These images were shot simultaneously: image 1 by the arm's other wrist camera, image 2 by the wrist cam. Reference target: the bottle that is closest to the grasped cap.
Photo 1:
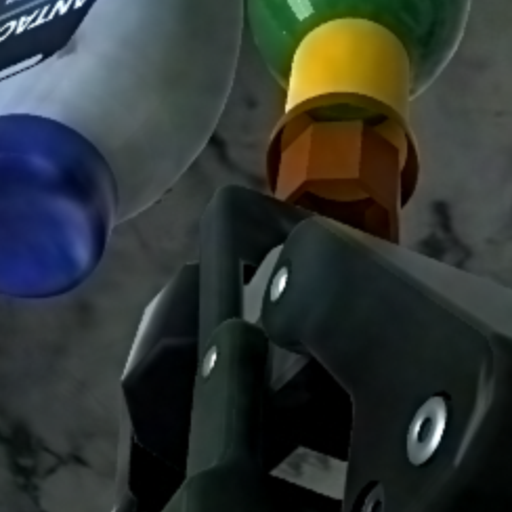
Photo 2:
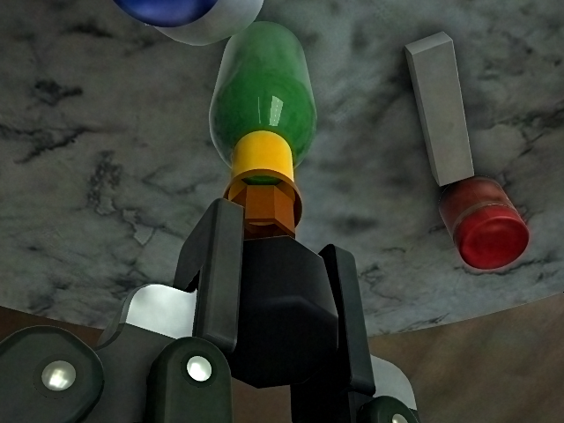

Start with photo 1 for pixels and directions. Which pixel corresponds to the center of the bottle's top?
x=336, y=230
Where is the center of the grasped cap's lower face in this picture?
x=235, y=325
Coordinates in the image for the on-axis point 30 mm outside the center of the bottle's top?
x=325, y=346
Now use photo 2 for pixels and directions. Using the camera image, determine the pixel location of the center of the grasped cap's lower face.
x=269, y=277
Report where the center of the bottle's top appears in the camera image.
x=260, y=246
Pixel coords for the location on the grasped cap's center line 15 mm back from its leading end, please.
x=274, y=325
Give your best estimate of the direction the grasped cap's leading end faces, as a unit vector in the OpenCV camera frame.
[-0.09, -0.55, 0.83]
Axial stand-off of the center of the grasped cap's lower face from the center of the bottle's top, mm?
28.2 mm
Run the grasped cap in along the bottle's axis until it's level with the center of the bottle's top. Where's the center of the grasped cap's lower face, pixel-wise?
x=268, y=208
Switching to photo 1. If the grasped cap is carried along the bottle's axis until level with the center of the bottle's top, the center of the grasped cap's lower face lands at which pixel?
x=254, y=219
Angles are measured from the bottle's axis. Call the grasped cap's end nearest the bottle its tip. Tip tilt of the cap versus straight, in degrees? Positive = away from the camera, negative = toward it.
+4°
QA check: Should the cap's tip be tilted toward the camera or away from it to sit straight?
The tip should be tilted 4° toward the camera.
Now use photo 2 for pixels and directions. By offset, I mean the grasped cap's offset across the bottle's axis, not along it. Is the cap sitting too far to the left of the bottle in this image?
No
